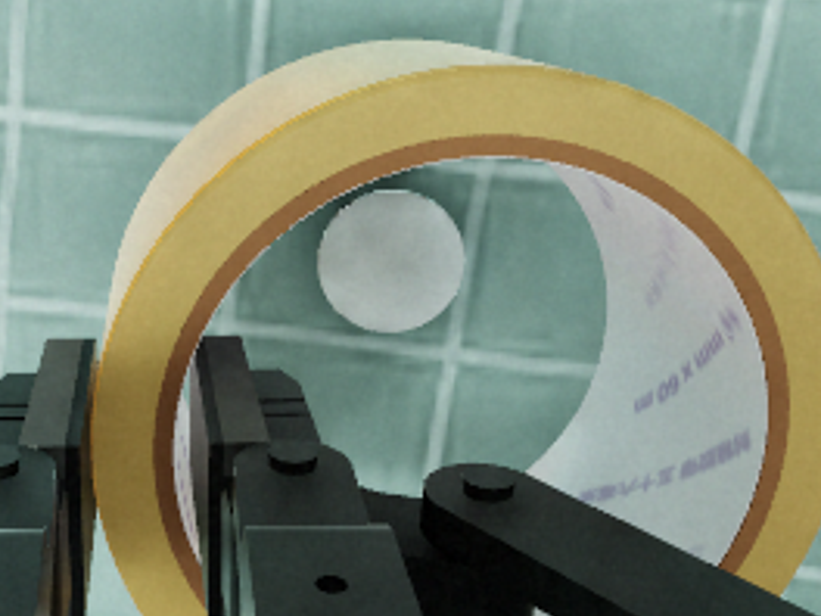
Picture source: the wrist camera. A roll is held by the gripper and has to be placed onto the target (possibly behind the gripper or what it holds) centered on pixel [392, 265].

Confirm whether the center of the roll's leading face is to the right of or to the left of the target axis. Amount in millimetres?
Left, 3.6 mm

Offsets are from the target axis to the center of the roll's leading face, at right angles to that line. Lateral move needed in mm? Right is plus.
3.6 mm
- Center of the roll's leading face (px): (388, 327)

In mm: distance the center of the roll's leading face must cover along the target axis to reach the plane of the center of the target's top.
Unclear from nearly end-on: probably 30 to 54 mm. A look from the side would help.
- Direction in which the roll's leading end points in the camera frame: [0.00, -0.29, 0.96]
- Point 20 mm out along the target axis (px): (402, 291)
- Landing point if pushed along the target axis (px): (372, 277)
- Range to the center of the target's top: 23.3 cm

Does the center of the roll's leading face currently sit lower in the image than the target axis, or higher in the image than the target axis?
Lower

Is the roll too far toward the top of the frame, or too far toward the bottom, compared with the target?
Too far toward the bottom
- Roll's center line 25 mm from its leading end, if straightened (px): (403, 374)
